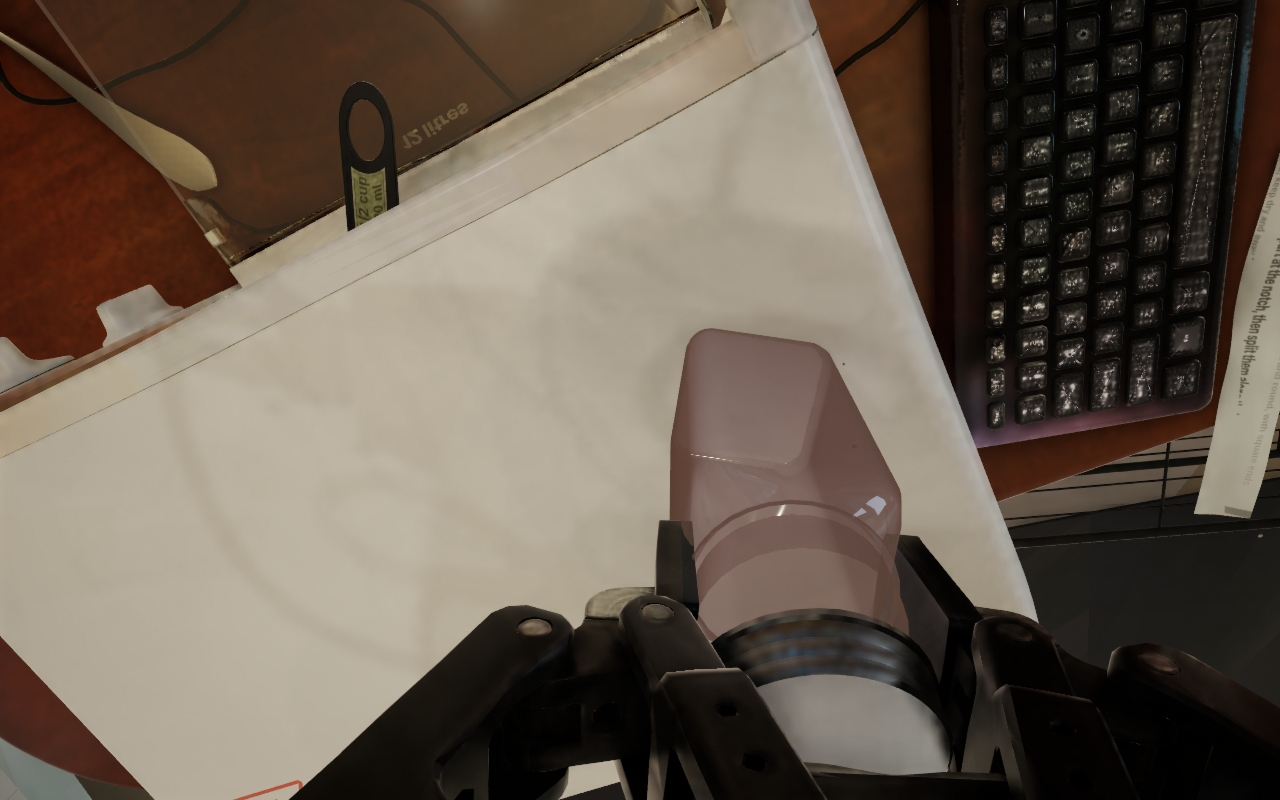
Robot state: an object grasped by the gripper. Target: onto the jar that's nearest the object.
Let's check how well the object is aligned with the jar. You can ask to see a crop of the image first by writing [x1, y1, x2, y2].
[560, 400, 960, 800]
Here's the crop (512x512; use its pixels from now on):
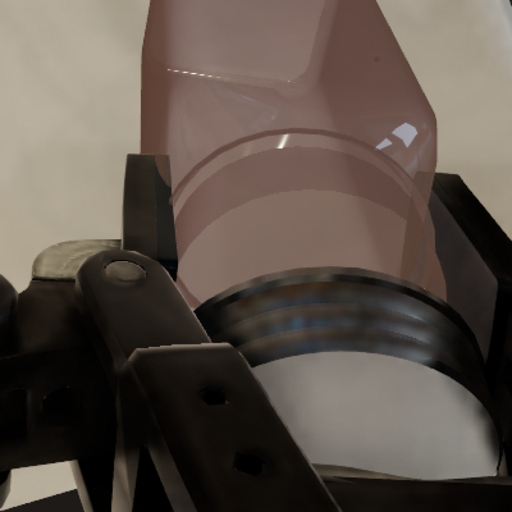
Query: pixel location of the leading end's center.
[316, 382]
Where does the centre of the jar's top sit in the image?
[307, 306]
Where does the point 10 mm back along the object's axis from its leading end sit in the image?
[326, 448]
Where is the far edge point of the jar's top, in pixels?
[323, 412]
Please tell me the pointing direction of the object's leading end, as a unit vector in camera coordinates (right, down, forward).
[0.06, -0.51, 0.86]
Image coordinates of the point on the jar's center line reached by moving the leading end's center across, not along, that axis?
[309, 323]
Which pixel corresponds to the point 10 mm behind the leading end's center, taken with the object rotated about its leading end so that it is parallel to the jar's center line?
[325, 440]
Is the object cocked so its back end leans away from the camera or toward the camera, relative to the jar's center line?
away
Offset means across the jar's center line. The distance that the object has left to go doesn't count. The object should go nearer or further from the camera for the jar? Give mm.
Nearer, 10 mm.
